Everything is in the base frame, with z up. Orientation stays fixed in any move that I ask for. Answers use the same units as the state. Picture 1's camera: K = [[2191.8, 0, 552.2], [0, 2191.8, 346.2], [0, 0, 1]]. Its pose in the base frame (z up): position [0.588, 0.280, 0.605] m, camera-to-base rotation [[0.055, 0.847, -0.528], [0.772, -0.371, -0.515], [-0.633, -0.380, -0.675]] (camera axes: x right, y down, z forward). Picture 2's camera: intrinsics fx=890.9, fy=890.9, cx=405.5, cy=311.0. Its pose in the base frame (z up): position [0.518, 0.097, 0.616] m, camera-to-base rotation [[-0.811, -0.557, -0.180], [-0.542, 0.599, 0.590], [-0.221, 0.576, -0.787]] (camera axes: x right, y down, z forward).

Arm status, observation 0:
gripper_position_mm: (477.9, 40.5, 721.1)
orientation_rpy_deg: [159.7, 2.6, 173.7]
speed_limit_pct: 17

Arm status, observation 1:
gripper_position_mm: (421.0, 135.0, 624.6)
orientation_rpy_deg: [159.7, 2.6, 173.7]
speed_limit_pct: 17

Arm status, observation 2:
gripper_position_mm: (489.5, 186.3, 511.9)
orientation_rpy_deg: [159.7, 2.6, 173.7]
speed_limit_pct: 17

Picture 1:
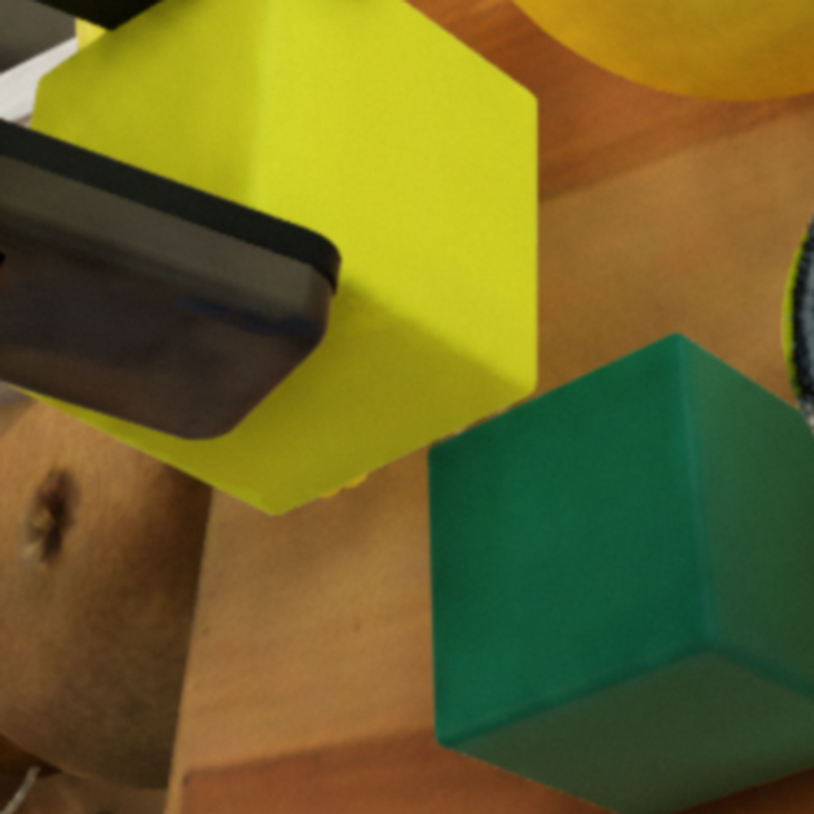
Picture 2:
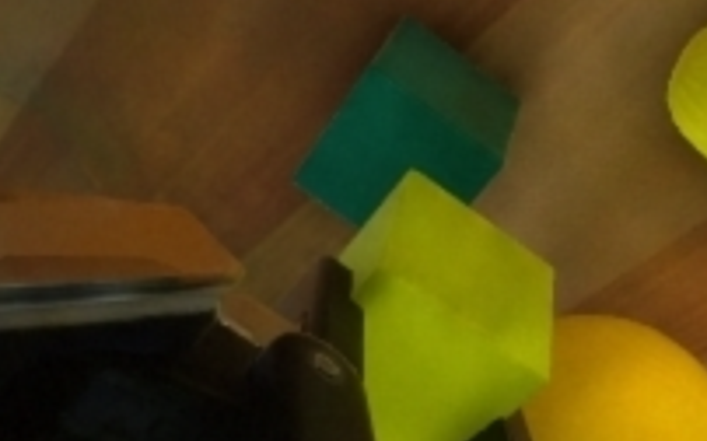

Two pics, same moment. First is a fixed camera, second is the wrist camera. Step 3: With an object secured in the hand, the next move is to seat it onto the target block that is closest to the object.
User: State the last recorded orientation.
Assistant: [159.7, 2.6, 173.7]

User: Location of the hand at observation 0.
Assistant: (477.9, 40.5, 721.1)

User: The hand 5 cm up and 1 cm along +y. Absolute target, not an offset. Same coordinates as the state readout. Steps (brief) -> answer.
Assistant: Now at (489.5, 186.3, 511.9)
Move by (0.0, 10.0, 50.0)
x: 489.5 + 0.0 = 489.5
y: 186.3 + 10.0 = 196.3
z: 511.9 + 50.0 = 561.9
=> (489.5, 196.3, 561.9)
